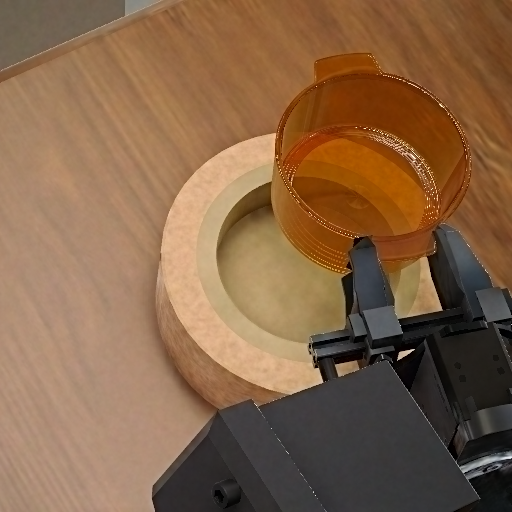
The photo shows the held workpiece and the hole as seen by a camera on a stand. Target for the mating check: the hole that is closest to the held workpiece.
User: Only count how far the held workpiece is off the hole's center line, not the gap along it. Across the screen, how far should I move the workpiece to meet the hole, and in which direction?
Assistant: 12 mm to the left

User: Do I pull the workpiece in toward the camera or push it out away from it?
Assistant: Pull it in toward the camera, 30 mm.

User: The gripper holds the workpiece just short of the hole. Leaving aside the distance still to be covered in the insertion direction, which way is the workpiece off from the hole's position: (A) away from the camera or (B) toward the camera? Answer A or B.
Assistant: A

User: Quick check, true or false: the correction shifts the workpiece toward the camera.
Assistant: True
